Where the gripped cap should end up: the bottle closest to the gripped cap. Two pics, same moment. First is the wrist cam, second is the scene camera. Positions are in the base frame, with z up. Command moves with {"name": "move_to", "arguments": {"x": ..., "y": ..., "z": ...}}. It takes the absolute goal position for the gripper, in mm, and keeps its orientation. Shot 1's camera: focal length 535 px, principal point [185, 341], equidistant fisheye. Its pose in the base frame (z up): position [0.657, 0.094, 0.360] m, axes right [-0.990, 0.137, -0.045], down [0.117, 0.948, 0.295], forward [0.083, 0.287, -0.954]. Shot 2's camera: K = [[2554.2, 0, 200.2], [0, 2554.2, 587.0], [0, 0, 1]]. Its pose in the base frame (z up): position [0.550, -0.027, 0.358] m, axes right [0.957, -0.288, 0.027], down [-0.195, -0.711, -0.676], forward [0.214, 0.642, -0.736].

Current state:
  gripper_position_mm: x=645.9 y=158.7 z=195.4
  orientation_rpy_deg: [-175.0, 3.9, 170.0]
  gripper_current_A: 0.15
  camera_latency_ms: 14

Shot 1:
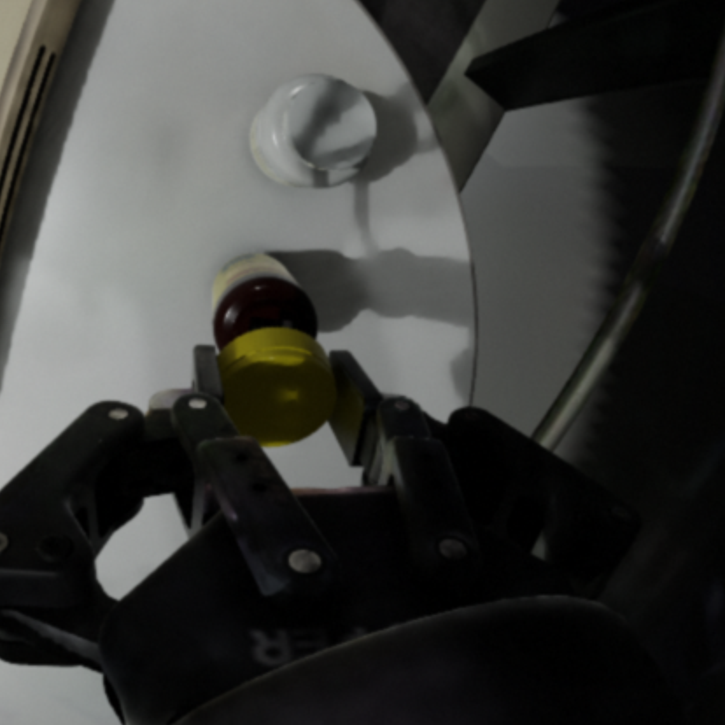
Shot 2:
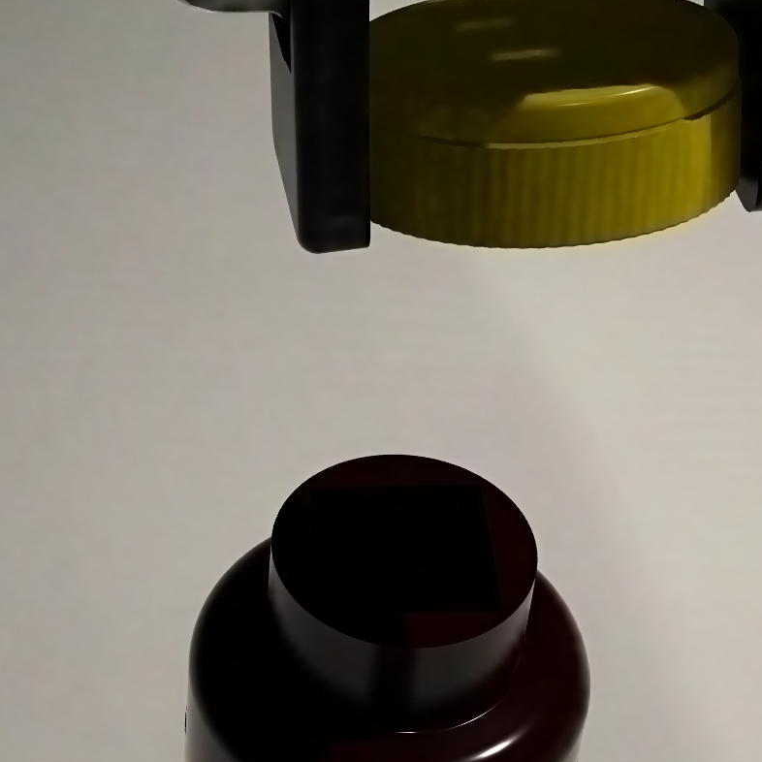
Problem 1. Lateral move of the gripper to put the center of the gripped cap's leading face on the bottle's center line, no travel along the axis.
{"name": "move_to", "arguments": {"x": 639.9, "y": 166.5, "z": 195.4}}
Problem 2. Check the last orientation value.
[-175.0, 3.9, 170.0]
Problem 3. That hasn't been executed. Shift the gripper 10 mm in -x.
{"name": "move_to", "arguments": {"x": 635.9, "y": 158.7, "z": 195.4}}
